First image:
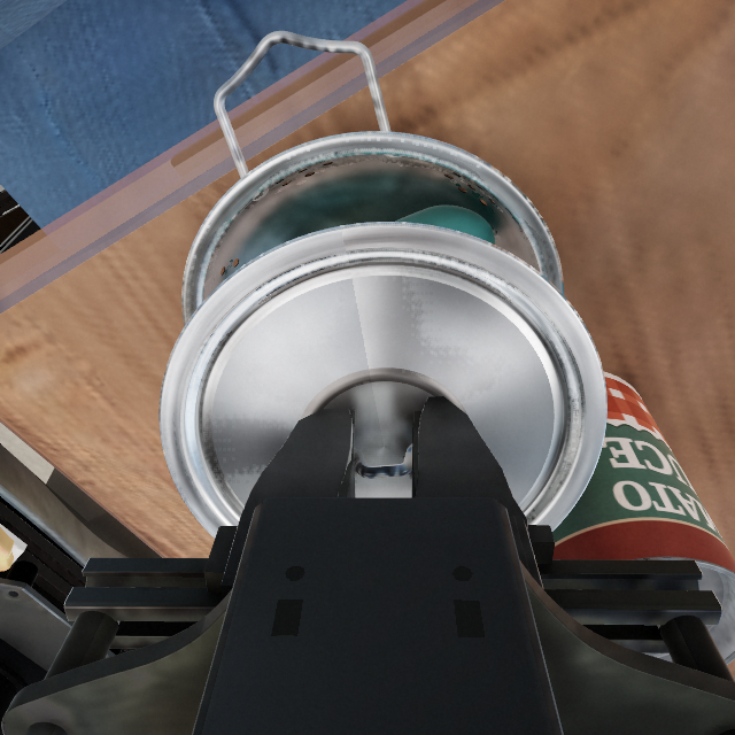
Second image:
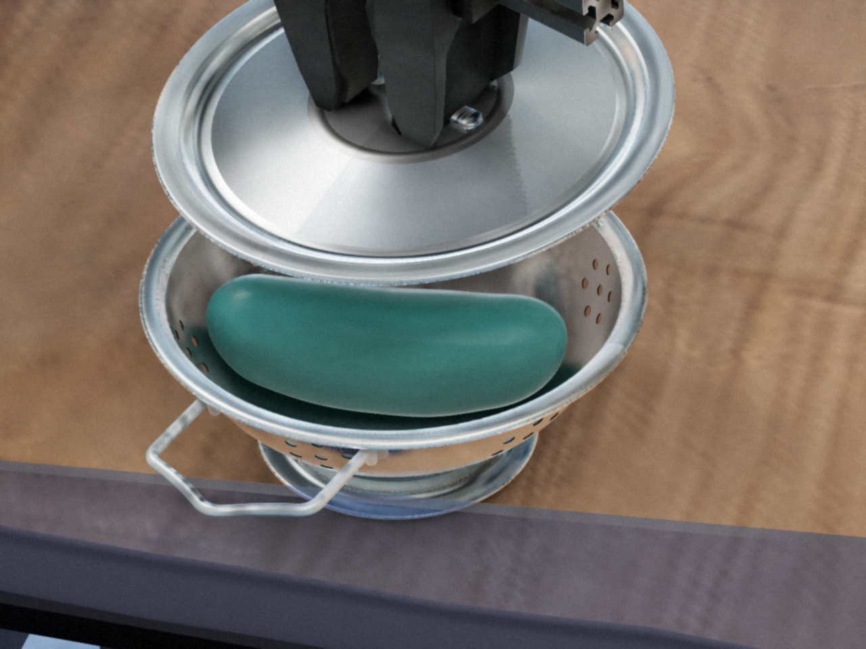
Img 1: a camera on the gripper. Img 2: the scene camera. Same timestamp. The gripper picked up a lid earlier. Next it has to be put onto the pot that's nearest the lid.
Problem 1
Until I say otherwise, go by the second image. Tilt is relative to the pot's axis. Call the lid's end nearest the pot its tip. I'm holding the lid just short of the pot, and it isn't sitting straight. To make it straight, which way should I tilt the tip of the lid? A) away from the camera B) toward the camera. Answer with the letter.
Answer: B
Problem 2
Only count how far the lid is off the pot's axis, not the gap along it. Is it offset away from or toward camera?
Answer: Away
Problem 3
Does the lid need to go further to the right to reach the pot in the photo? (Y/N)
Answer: N
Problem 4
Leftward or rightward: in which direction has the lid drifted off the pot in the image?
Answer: Rightward
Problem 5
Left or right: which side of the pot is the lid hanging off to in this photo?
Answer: right
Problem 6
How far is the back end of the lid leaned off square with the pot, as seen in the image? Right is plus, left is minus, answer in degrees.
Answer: -5.4°
